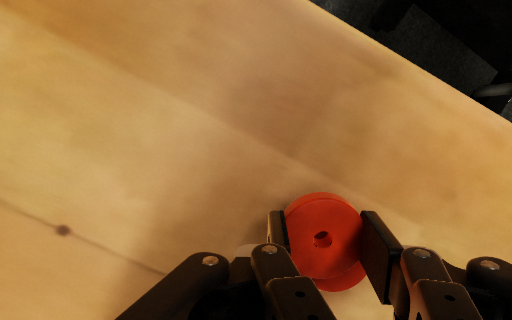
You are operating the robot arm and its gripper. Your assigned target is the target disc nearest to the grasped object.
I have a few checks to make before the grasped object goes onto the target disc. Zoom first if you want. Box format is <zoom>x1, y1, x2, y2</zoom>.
<zoom>230, 70, 480, 320</zoom>
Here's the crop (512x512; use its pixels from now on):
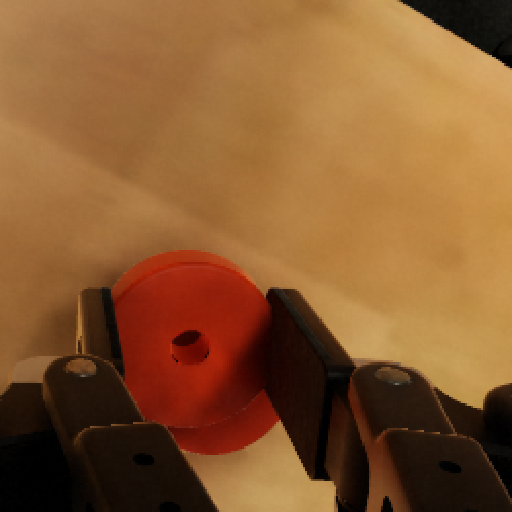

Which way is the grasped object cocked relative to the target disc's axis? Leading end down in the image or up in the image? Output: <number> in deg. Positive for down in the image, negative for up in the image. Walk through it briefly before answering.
Leading end at (182, 329)
10 mm back along its center line: (190, 350)
If it were straight, that would be at (196, 344)
The difference has a component of 5.5 px down in the image
At about 4.75 px/mm, that's 5.5 / 4.75 = 1.2 mm
Its back end leans asin(1.2 / 10) = 7° that way, so its leading end points up in the image
So: -7

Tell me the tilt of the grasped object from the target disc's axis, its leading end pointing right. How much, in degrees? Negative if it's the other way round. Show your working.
Leading end at (182, 329)
10 mm back along its center line: (190, 350)
If it were straight, that would be at (196, 344)
The difference has a component of 5.2 px left
At about 4.79 px/mm, that's 5.2 / 4.79 = 1.1 mm
Its back end leans asin(1.1 / 10) = 6° that way, so its leading end points right
So: 6

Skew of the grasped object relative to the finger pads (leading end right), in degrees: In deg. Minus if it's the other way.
0

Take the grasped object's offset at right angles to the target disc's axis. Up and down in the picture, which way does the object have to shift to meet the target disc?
Down

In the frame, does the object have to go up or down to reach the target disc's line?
It has to go down in the frame.

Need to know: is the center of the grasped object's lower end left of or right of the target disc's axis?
Left

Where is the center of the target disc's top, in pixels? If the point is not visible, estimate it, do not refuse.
(218, 378)

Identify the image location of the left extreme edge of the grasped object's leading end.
(97, 328)

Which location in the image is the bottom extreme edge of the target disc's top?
(216, 457)

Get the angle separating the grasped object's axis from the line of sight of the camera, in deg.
26 degrees

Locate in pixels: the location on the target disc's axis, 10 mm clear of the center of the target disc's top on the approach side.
(233, 395)

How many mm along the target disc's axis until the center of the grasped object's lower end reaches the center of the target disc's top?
5.4 mm

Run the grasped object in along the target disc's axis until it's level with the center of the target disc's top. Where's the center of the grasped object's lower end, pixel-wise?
(176, 322)
